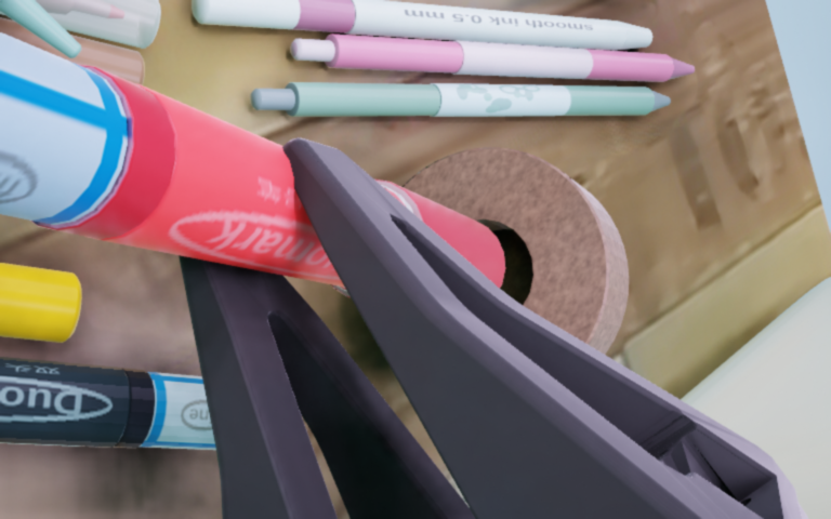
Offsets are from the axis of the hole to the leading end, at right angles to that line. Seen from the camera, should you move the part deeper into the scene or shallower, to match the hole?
Deeper
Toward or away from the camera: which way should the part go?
Away from the camera
